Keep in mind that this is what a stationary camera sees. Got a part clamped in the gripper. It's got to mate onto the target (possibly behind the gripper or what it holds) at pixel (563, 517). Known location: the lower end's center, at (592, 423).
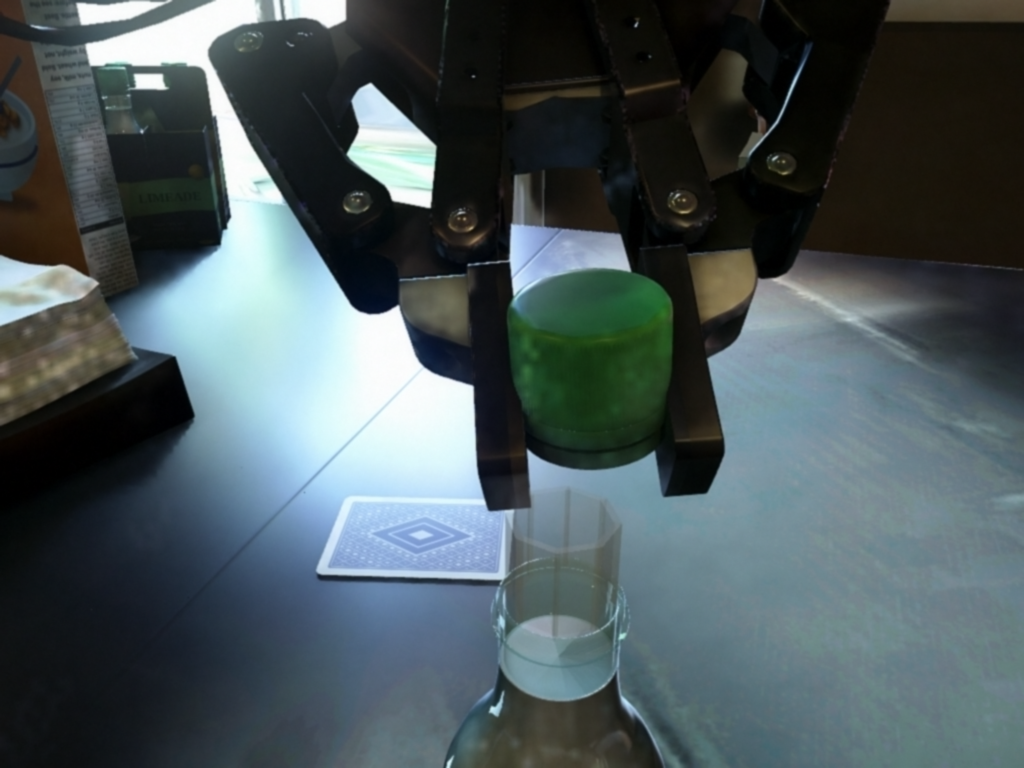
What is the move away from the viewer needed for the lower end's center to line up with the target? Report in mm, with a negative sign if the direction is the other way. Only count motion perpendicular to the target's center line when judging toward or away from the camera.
+0.4
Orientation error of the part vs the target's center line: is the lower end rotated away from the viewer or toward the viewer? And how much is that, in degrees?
6.5° away
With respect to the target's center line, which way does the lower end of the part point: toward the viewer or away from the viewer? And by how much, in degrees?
6.5° away
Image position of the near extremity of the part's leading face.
(592, 471)
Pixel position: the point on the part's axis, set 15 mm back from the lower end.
(589, 345)
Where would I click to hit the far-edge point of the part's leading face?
(592, 383)
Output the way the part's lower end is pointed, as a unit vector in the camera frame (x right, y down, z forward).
[0.08, 0.84, 0.54]
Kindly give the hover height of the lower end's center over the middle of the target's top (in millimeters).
19.3
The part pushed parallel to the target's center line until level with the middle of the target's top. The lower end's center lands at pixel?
(587, 519)
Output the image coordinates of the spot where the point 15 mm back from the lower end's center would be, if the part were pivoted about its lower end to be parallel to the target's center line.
(595, 340)
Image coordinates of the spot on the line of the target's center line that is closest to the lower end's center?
(566, 421)
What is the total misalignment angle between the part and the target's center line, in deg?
7.4
